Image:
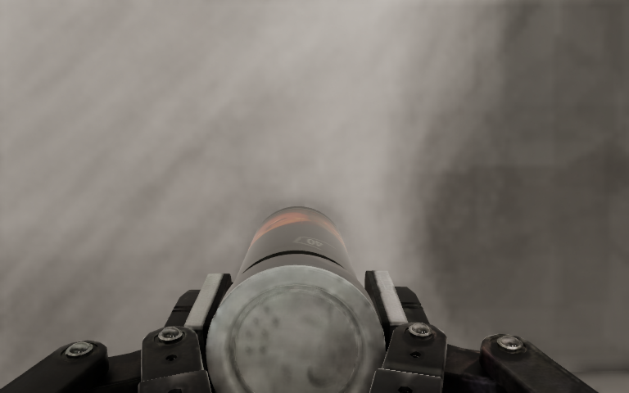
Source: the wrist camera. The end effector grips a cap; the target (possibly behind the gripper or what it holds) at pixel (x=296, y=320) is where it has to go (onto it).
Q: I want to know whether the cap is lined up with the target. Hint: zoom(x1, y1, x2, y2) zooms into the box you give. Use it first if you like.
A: zoom(220, 123, 490, 393)
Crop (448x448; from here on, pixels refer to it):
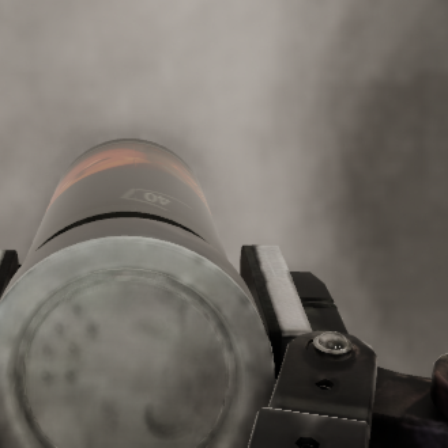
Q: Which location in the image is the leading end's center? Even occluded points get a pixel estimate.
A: (127, 350)
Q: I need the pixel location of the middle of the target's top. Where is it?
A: (126, 327)
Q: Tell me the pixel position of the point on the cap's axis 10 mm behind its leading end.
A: (126, 376)
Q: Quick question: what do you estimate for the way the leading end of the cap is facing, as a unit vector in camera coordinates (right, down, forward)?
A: [-0.01, -0.12, 0.99]
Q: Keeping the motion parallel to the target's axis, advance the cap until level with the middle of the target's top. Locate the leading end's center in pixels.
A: (128, 308)
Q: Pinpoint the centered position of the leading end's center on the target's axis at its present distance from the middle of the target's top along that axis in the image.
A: (124, 372)
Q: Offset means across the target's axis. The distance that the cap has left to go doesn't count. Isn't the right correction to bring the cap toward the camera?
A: No
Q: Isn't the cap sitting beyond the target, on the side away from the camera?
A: No
